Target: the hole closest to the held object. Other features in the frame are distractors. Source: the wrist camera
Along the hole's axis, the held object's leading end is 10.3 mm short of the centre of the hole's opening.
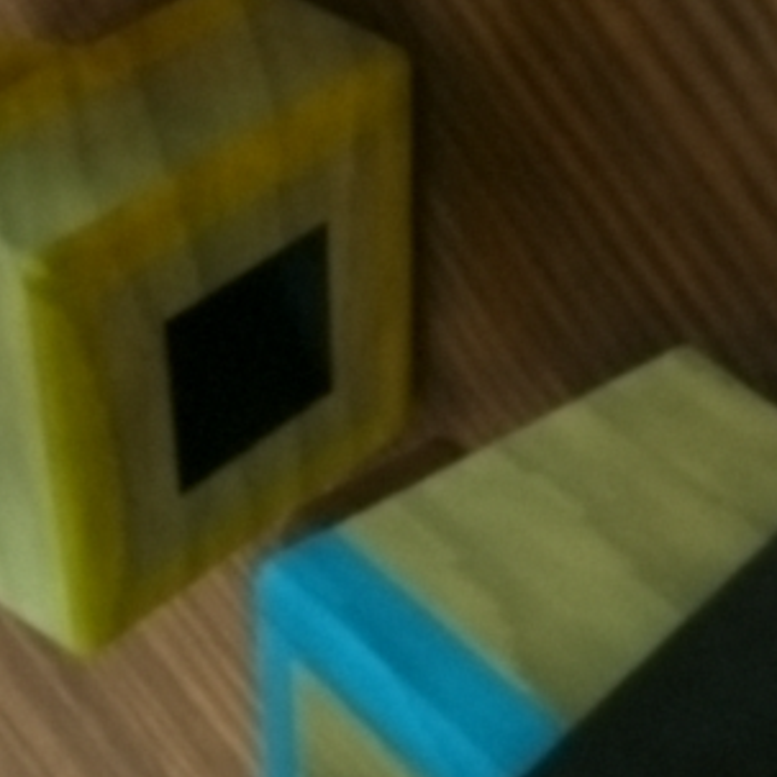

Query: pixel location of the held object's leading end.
(357, 539)

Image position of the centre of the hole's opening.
(254, 359)

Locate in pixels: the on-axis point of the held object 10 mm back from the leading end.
(459, 627)

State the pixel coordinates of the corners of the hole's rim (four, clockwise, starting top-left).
(163, 322), (329, 218), (334, 392), (178, 500)

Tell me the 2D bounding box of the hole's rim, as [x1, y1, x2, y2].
[163, 218, 334, 500]

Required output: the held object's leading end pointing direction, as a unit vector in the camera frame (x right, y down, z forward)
[-0.68, -0.50, 0.53]

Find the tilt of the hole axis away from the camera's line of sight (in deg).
56

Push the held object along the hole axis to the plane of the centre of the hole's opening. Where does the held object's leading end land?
(238, 466)

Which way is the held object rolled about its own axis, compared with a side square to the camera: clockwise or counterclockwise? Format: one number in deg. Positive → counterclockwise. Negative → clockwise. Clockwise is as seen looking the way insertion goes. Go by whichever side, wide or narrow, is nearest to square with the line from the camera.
-33

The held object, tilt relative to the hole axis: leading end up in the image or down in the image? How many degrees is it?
8 degrees up

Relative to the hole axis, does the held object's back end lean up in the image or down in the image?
Down

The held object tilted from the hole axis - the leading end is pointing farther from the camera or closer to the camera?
Farther

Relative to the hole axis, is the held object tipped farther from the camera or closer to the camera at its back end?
Closer

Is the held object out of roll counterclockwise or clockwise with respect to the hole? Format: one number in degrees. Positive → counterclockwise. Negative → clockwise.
-1

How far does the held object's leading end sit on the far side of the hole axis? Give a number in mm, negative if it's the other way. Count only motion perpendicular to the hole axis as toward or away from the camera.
5

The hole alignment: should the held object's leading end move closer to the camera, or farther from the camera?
Closer
